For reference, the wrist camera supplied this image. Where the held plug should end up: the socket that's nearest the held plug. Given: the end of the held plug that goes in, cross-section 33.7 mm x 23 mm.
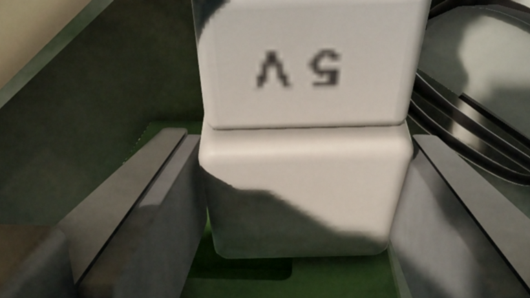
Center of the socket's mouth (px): (206, 235)
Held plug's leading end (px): (299, 214)
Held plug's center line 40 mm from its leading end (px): (301, 44)
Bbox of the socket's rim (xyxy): [97, 200, 295, 280]
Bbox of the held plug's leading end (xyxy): [217, 173, 385, 262]
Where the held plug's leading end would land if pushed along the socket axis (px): (298, 229)
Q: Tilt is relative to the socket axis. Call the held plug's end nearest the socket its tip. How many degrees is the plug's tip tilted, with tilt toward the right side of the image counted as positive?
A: 2.0°
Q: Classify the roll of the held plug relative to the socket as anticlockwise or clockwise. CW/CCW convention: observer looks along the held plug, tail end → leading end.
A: Anticlockwise
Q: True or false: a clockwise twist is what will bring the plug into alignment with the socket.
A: True
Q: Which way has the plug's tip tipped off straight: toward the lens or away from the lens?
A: Away from the lens, by 16.4°.
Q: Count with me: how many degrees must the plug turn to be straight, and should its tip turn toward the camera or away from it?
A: 16.4 degrees, toward the camera.
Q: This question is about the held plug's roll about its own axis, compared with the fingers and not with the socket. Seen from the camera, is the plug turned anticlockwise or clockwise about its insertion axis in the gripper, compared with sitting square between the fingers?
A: Anticlockwise
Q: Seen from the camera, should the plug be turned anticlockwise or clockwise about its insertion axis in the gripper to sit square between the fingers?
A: Clockwise
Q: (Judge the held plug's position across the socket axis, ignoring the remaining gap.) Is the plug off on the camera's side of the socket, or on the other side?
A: the other side
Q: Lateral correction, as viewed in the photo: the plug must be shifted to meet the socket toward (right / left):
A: Left
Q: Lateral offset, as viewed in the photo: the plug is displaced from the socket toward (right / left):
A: Right
